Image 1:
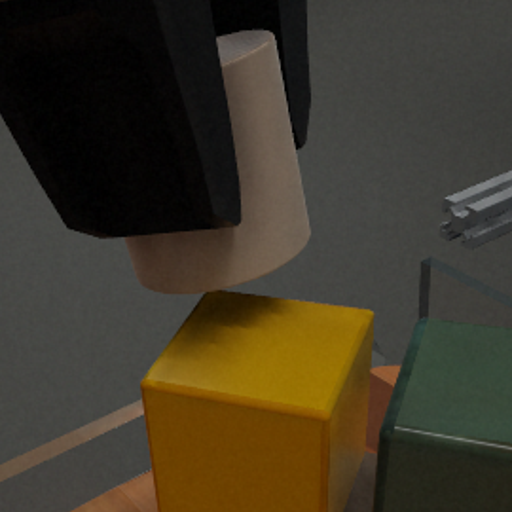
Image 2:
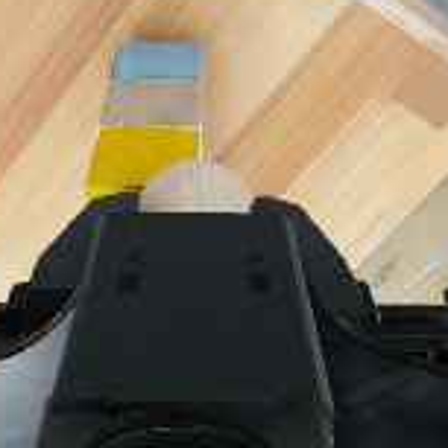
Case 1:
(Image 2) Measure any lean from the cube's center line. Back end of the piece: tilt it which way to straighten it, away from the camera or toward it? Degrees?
Away from the camera, 11.0°
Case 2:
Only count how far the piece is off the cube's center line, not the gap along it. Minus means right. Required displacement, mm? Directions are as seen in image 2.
13.4 mm
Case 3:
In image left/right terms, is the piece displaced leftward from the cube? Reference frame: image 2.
No
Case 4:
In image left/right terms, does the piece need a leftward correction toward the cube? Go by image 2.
Yes
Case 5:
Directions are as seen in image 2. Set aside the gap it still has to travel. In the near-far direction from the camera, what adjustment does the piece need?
Move it farther from the camera.
